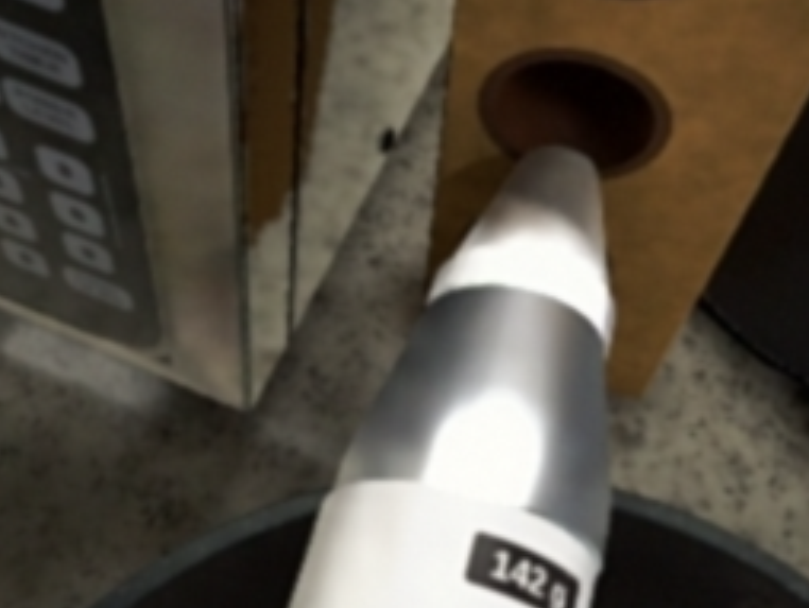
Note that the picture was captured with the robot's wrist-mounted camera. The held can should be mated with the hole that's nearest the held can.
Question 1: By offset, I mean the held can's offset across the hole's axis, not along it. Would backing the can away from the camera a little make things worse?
Yes
